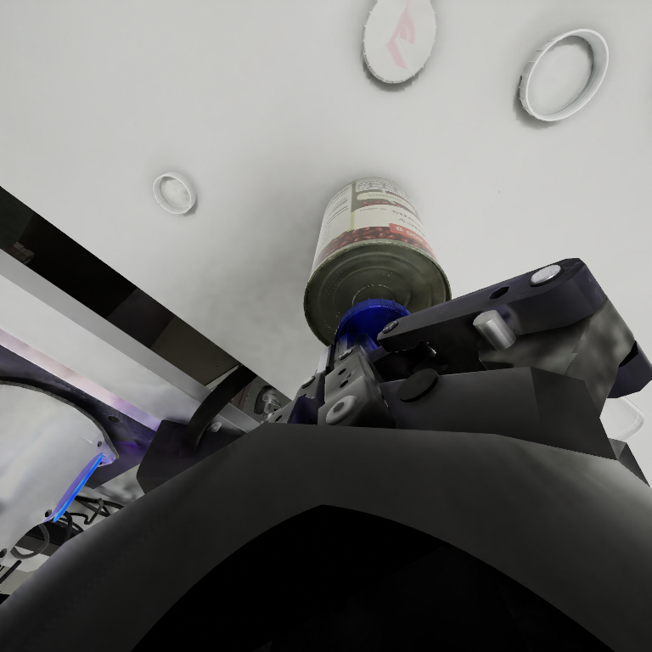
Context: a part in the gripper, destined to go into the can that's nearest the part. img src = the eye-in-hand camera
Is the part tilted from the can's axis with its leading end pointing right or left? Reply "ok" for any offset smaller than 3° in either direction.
ok

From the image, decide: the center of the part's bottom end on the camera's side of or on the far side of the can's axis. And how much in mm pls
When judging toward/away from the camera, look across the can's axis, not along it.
far side, 3.9 mm

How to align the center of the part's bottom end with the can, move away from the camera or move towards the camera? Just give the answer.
towards

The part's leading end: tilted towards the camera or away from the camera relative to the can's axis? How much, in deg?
away, 14°

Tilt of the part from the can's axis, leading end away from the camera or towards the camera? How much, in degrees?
away, 14°

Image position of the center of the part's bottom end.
[376, 334]

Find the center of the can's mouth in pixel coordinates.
[375, 309]

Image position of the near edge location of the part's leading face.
[374, 297]

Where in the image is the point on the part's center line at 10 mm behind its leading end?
[377, 344]

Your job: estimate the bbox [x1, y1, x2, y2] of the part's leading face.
[337, 297, 418, 369]

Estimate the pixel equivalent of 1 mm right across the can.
2.0

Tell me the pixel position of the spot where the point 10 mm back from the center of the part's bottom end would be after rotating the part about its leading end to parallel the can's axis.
[378, 349]

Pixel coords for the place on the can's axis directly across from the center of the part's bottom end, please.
[376, 328]

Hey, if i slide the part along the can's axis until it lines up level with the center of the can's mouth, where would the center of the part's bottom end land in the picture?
[375, 315]
